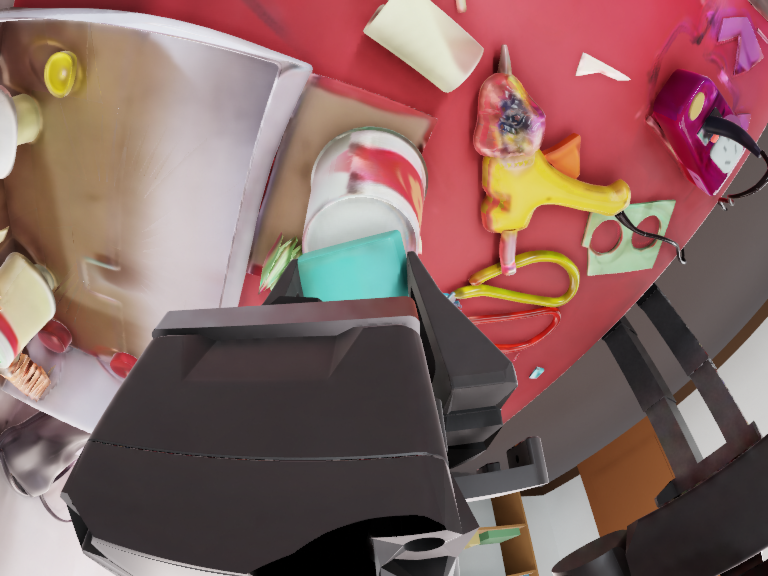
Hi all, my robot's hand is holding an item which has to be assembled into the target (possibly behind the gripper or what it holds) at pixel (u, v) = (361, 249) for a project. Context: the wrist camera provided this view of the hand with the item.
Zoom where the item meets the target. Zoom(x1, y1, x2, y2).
zoom(240, 170, 460, 390)
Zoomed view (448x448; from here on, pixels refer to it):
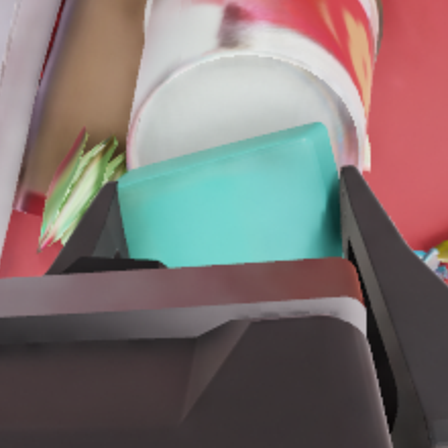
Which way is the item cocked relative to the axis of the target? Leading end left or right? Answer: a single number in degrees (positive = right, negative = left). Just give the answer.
1
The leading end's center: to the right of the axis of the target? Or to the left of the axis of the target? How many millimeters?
0.4 mm left
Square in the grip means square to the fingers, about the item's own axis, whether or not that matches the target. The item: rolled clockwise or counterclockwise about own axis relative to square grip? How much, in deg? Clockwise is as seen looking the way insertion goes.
11° counterclockwise
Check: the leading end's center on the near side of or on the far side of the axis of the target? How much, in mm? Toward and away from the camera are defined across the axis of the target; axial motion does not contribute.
14.4 mm to the far side
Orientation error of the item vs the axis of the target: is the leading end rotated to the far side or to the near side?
Far side
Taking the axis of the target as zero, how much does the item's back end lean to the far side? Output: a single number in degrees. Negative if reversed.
-7
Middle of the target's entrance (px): (246, 162)
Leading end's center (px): (245, 222)
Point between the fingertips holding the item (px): (231, 191)
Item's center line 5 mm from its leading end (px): (245, 233)
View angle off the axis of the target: 33°
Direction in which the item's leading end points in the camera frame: [-0.05, -0.53, 0.85]
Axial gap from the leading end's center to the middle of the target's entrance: 2.8 mm
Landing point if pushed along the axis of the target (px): (245, 214)
